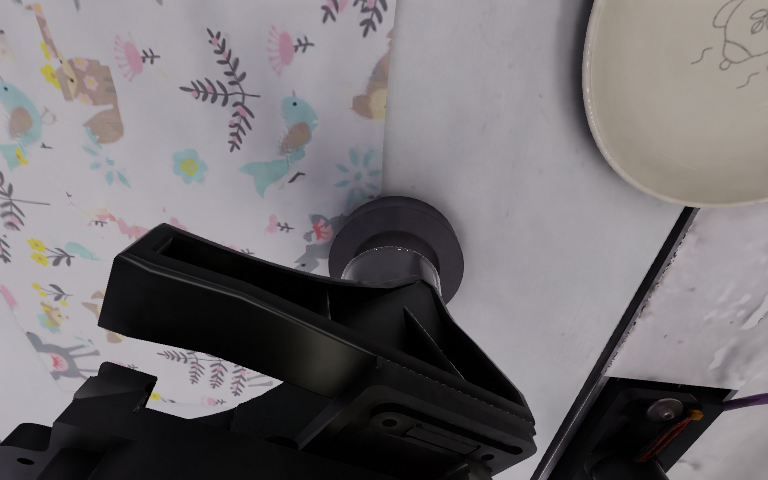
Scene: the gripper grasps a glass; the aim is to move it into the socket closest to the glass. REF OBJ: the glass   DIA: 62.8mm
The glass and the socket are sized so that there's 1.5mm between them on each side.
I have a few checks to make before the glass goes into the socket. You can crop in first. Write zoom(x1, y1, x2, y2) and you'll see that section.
zoom(280, 200, 480, 400)
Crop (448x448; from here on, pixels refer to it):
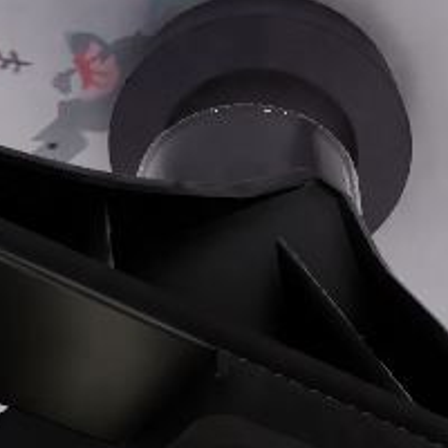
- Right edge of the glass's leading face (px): [356, 196]
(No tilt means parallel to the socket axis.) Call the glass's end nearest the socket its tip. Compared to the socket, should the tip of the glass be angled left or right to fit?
Right.
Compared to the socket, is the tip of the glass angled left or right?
Left.
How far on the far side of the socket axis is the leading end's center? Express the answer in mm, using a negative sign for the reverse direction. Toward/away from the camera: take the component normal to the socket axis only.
-8
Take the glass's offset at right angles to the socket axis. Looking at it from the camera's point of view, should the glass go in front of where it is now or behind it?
behind
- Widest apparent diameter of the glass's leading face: 221 px
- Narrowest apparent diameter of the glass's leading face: 167 px
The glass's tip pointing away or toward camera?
toward
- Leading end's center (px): [246, 193]
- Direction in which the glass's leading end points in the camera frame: [0.02, -0.54, 0.84]
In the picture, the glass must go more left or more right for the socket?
More right
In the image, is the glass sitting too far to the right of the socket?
No
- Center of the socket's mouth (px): [258, 158]
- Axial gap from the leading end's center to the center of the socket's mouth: 31 mm
